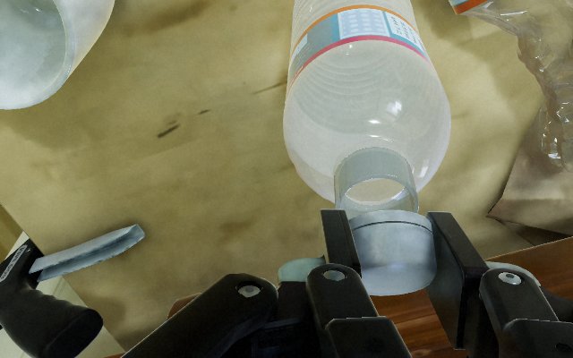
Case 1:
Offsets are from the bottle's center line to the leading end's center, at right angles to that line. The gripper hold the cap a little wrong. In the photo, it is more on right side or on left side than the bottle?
Right side
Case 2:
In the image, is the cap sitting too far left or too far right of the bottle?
Right
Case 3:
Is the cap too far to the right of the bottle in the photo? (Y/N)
Y
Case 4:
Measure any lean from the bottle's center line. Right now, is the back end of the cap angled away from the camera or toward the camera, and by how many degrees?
Away from the camera, 25 degrees
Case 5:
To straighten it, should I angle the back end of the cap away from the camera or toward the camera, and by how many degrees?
Toward the camera, 25 degrees
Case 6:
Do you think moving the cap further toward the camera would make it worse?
Yes
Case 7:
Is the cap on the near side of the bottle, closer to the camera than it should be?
Yes
